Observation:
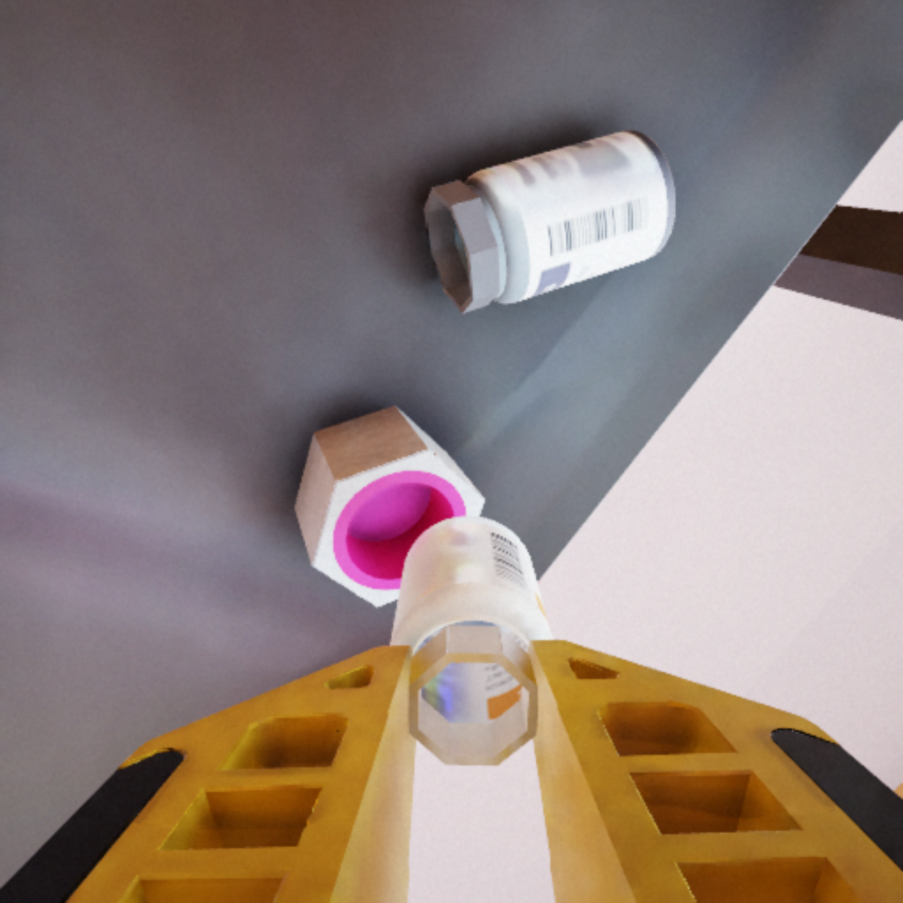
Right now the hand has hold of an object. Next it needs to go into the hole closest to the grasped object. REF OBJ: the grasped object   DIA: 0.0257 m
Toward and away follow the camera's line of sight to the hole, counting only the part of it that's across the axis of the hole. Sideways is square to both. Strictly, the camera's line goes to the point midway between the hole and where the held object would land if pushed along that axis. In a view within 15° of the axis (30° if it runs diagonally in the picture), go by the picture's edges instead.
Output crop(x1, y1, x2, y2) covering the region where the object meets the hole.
crop(190, 260, 680, 750)
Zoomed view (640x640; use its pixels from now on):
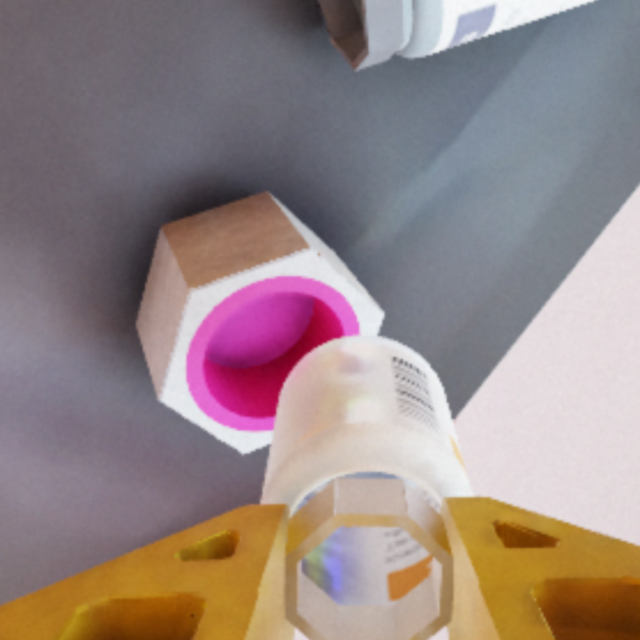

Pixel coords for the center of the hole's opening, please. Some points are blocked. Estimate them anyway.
[276, 357]

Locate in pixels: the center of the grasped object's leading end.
[362, 411]

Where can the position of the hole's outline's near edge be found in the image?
[243, 304]

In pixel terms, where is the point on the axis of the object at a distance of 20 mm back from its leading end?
[365, 479]

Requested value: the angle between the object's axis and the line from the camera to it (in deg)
26

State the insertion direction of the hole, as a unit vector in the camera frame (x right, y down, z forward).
[-0.35, -0.42, 0.83]

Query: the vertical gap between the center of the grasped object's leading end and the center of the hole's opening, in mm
31

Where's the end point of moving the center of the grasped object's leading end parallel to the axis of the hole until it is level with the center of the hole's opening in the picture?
[299, 313]

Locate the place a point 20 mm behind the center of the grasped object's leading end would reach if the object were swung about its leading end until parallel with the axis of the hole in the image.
[418, 499]

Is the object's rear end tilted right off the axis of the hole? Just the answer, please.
no

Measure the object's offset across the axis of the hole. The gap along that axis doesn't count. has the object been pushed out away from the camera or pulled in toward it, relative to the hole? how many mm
pulled in toward the camera, 6 mm

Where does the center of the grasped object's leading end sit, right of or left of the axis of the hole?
right

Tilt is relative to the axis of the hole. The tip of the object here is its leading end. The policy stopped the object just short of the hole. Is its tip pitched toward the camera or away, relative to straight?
Its tip is pitched away from the camera.

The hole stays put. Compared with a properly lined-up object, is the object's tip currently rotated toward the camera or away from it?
The tip is rotated 20° away from the camera.
